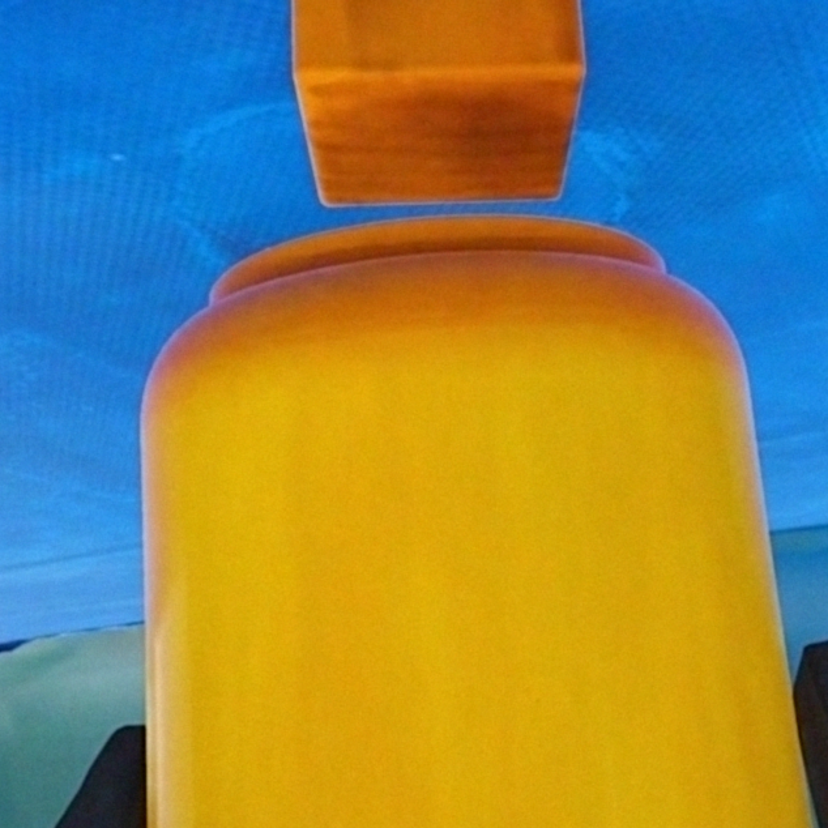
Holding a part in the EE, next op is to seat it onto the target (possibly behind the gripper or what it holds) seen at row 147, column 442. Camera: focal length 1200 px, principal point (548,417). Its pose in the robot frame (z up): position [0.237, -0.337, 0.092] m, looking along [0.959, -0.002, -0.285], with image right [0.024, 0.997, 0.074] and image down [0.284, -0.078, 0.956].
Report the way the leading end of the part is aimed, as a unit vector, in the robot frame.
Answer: [-0.12, -0.02, -0.99]

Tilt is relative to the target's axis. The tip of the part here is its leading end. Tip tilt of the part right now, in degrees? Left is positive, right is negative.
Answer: +2°

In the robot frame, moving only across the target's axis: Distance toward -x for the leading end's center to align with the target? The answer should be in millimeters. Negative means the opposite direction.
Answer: -7.8

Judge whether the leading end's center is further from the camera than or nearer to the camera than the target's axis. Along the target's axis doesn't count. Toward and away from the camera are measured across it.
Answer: Nearer

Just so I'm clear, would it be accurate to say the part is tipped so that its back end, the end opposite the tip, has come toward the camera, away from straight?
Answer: No

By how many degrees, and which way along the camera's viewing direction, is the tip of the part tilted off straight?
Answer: 7° toward the camera

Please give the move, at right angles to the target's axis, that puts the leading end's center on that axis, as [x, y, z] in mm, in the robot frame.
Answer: [7.8, 0.1, 0.0]
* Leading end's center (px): (441,289)
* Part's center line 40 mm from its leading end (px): (480,772)
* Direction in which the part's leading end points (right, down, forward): [-0.09, -0.98, 0.16]
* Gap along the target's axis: 18.0 mm
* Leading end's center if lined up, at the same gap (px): (451,322)
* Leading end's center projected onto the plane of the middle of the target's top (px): (431,103)
